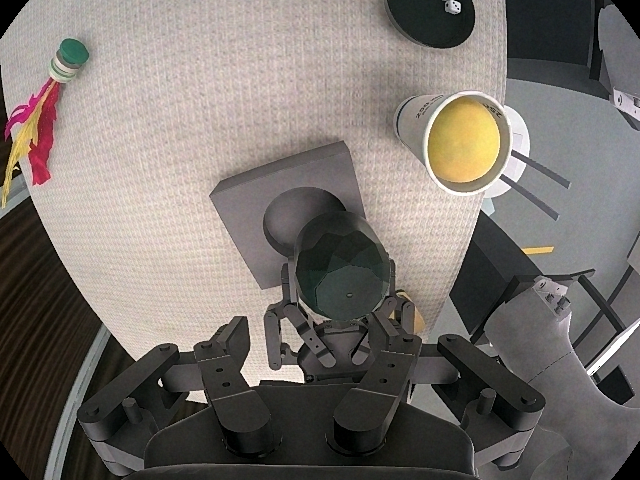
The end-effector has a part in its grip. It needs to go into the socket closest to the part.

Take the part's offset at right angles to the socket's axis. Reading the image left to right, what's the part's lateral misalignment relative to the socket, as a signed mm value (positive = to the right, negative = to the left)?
+25.2 mm
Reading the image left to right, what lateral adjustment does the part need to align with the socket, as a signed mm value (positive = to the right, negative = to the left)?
-25.2 mm
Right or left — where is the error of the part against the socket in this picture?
Right
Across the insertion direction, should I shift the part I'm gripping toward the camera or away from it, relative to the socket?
I should shift it toward the camera.
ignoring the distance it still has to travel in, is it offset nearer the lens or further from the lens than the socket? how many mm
further from the lens, 20.2 mm
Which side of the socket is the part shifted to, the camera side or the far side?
The far side, 20.2 mm.
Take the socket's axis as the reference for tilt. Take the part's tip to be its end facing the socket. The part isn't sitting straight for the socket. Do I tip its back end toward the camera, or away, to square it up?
Away
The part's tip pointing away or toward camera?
away
